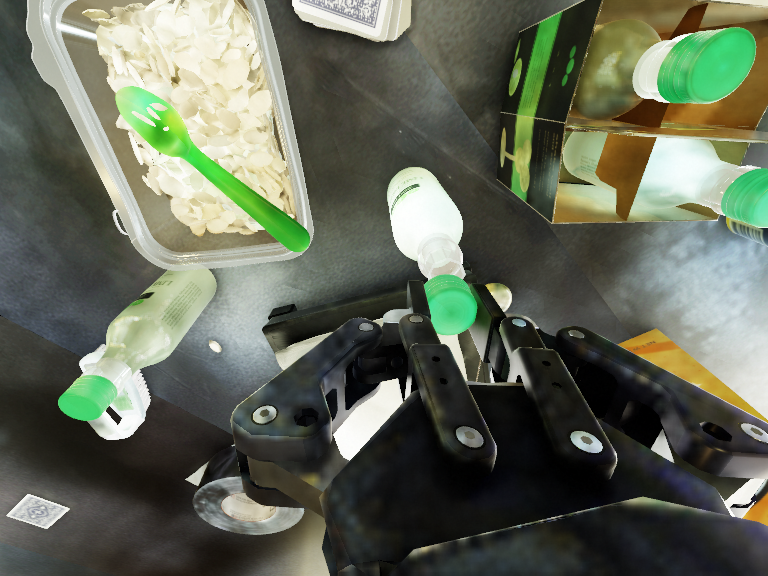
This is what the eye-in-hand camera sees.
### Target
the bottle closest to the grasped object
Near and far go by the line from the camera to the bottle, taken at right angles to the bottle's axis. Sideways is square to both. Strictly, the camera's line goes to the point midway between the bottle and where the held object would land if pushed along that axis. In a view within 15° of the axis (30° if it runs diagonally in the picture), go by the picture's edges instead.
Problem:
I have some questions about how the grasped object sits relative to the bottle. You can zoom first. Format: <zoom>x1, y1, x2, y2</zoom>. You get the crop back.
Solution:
<zoom>400, 240, 500, 340</zoom>
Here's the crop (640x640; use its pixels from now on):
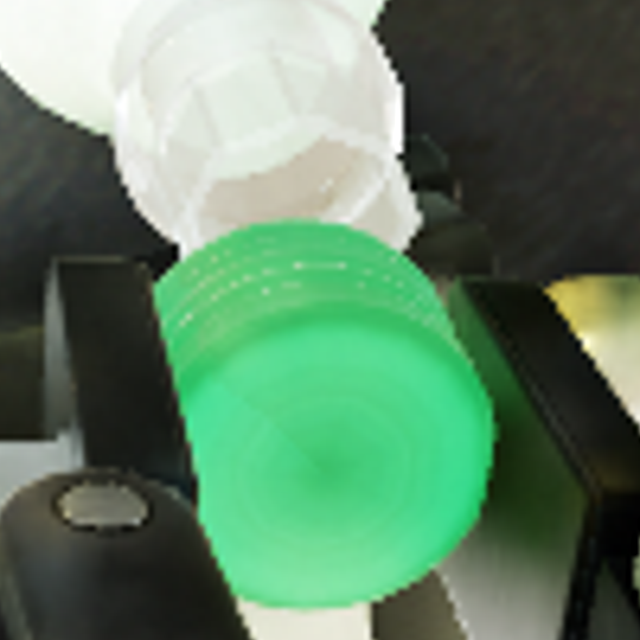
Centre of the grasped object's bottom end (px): [282, 360]
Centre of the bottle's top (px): [297, 225]
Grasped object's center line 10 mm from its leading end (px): [304, 419]
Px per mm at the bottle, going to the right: 12.5
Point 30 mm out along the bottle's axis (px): [380, 430]
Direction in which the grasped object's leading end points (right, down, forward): [0.00, -0.41, 0.91]
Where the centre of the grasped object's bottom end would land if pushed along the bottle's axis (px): [255, 285]
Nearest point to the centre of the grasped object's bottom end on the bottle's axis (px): [326, 298]
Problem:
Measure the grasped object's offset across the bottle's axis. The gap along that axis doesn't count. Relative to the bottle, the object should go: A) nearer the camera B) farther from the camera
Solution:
A
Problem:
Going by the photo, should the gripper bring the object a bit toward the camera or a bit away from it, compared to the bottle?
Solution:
A bit toward the camera, 4.0 mm.
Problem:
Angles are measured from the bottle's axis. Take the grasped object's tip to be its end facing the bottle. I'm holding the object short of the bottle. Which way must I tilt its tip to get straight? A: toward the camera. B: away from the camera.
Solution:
A
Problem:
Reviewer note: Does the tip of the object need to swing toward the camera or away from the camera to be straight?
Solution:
The tip needs to swing 7° toward the camera.
